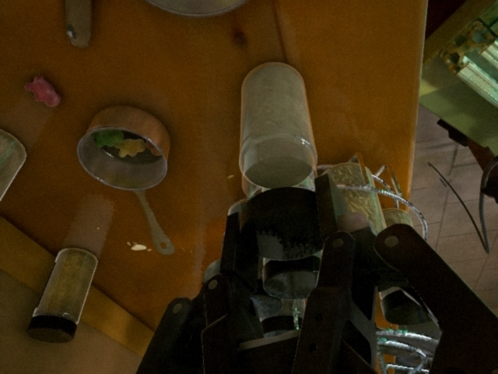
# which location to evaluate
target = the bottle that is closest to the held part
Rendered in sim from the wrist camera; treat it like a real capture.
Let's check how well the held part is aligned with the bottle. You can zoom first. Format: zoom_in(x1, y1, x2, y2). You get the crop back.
zoom_in(190, 100, 360, 270)
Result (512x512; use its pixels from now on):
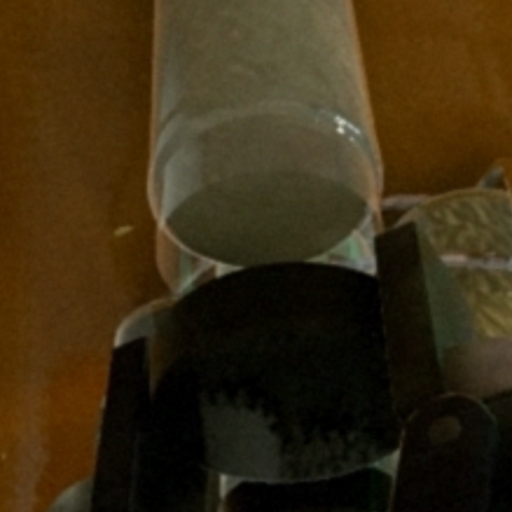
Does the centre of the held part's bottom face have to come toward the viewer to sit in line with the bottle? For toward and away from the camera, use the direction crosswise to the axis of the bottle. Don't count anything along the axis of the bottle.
Yes
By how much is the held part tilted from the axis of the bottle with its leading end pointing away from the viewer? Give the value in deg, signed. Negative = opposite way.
0
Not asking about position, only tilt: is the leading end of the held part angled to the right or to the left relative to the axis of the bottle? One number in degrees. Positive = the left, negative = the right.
1
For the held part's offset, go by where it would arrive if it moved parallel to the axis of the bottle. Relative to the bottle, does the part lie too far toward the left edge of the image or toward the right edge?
It lies too far toward the right edge.
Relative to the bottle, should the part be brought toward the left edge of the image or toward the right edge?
It should be brought toward the left edge.
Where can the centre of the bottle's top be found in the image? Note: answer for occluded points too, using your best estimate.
(265, 201)
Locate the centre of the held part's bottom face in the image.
(286, 350)
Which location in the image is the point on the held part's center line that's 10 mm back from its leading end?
(290, 400)
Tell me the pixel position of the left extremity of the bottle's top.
(164, 209)
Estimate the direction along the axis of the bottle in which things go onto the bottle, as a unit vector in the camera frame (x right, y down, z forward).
[0.01, -0.75, 0.66]
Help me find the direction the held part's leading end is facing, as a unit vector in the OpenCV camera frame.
[-0.01, -0.75, 0.66]
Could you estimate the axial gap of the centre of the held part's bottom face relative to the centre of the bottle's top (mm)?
32.3
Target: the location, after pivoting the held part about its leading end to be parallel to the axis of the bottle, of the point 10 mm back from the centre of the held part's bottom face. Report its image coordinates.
(290, 400)
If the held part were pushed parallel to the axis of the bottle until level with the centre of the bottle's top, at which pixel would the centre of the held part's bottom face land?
(275, 210)
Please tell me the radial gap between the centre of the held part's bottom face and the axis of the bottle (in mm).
3.2
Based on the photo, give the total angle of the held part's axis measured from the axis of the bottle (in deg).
1
